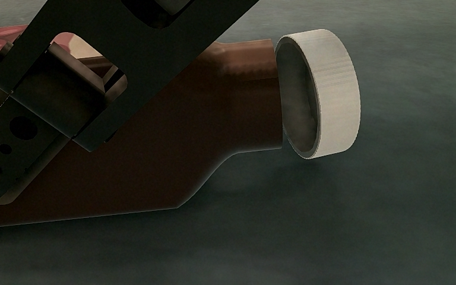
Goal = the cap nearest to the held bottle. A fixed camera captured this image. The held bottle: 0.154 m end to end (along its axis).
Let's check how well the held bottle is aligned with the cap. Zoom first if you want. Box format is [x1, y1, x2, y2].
[90, 0, 320, 230]
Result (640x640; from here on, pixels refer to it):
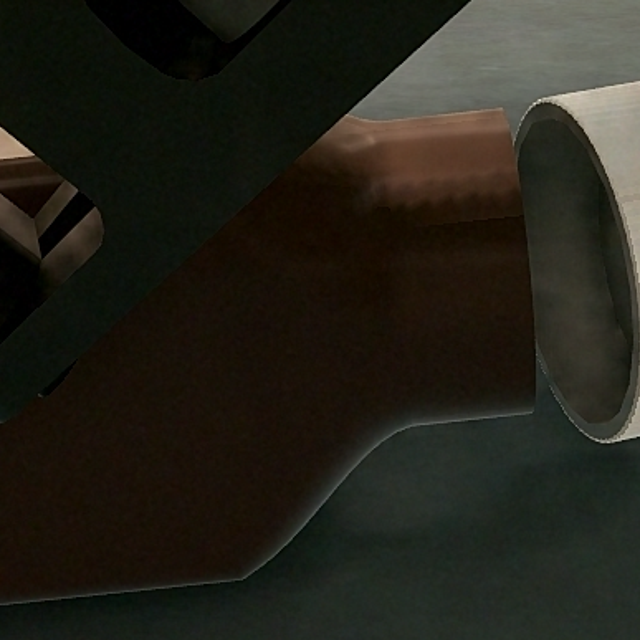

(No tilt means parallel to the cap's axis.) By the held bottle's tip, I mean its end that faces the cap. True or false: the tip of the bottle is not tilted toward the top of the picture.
True

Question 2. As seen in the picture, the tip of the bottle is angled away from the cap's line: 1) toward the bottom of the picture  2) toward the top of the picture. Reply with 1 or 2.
1

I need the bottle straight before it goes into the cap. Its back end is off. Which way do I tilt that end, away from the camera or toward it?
Toward the camera.

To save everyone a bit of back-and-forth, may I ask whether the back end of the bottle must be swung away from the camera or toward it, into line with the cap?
Toward

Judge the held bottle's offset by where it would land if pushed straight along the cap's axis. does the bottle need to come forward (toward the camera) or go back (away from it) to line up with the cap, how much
back, 2 mm

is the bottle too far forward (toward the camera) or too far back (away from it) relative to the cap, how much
too far forward, 2 mm

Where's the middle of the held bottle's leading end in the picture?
[515, 262]

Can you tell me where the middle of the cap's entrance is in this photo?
[568, 273]

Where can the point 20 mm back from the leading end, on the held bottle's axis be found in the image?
[340, 280]

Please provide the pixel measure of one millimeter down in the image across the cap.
8.6

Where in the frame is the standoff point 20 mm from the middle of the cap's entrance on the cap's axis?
[403, 306]

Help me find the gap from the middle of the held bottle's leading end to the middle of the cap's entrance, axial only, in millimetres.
7

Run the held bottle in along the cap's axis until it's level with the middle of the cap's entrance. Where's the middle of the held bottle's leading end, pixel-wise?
[569, 251]

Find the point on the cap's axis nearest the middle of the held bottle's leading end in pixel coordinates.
[514, 284]

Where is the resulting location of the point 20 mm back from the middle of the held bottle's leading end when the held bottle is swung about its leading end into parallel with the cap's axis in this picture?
[345, 295]
